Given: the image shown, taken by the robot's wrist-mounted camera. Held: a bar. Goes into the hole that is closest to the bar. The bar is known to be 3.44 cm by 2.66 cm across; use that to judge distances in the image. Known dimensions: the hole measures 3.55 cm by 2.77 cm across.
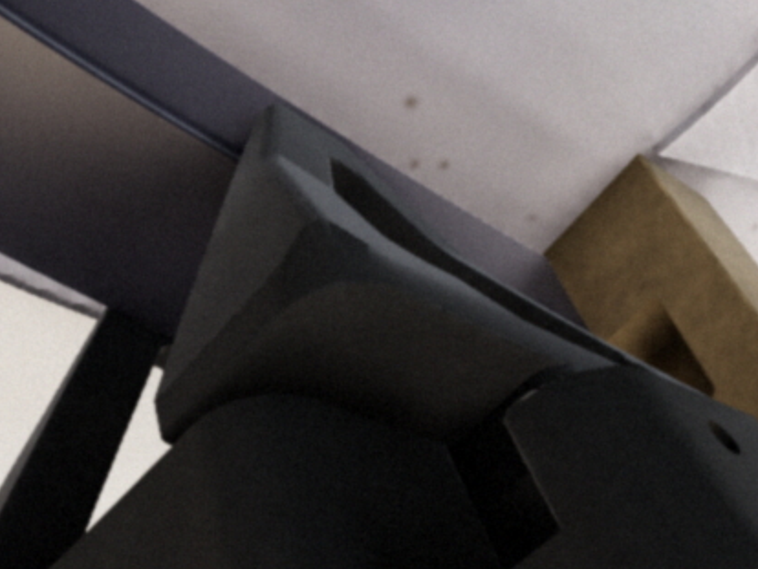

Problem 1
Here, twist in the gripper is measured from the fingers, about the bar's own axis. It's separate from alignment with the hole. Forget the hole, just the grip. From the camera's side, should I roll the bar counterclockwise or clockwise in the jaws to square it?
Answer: counterclockwise
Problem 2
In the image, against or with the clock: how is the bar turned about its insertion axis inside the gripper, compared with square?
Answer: with the clock
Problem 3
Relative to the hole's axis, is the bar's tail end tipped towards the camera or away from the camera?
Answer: Towards
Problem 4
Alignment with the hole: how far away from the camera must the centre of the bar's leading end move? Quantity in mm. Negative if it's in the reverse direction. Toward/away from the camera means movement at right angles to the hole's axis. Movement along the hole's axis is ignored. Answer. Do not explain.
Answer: -19
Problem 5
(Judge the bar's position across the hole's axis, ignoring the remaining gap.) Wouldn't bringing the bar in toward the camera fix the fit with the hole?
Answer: Yes
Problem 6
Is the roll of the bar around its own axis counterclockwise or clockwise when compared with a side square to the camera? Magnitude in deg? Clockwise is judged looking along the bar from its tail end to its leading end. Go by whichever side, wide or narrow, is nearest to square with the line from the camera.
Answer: 31° clockwise
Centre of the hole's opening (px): (620, 400)
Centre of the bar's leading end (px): (513, 354)
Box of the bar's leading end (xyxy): [437, 256, 601, 454]
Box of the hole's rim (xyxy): [537, 293, 717, 508]
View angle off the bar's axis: 45°
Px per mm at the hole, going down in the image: 5.1
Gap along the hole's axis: 13 mm
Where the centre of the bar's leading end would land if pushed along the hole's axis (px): (558, 373)
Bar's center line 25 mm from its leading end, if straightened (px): (417, 313)
